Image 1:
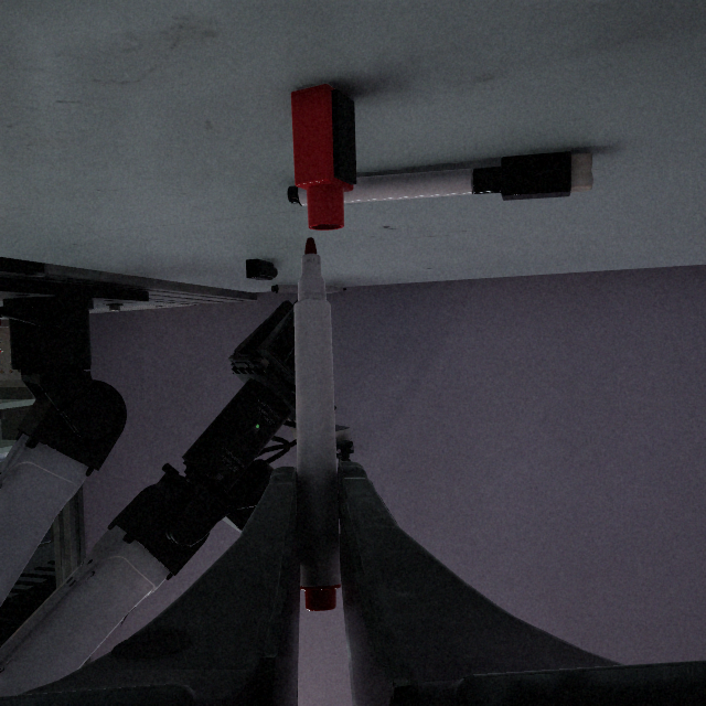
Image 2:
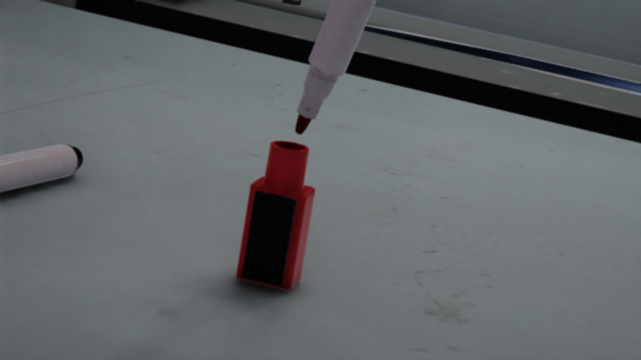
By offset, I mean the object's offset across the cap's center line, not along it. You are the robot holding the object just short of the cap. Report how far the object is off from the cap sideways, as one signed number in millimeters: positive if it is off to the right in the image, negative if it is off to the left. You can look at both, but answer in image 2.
+2 mm
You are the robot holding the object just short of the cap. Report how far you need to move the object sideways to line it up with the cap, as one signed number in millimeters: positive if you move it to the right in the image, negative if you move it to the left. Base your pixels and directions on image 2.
-2 mm
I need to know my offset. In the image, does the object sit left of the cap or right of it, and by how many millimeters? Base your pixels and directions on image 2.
Right of it, 2 mm
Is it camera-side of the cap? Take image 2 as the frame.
No.
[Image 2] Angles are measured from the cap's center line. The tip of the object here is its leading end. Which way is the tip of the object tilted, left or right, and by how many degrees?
Left, 12 degrees
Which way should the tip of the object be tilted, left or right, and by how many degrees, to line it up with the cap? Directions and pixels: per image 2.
Right, 12 degrees
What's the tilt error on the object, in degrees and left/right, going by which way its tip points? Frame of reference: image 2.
12° left
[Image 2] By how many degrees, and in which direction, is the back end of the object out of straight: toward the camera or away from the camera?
11°, toward the camera
